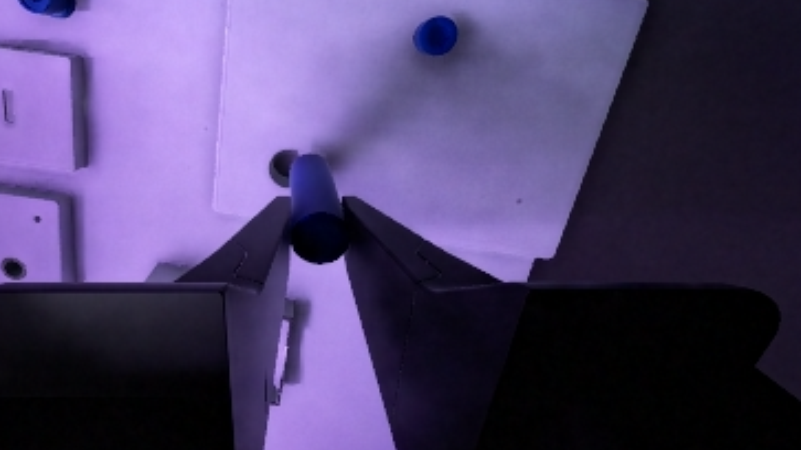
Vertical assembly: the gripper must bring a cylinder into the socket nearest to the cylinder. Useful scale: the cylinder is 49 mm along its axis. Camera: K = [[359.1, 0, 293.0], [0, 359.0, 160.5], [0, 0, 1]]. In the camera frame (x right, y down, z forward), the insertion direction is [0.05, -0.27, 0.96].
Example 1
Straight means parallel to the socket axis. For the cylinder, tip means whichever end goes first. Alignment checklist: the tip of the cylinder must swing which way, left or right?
right
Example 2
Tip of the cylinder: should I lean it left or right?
Right.
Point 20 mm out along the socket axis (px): (285, 185)
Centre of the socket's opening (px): (289, 169)
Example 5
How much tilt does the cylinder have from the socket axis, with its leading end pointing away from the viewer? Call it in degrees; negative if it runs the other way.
-3
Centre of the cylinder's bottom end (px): (310, 171)
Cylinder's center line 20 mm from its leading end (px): (313, 193)
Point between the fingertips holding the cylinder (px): (311, 211)
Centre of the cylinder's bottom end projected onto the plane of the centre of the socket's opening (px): (310, 165)
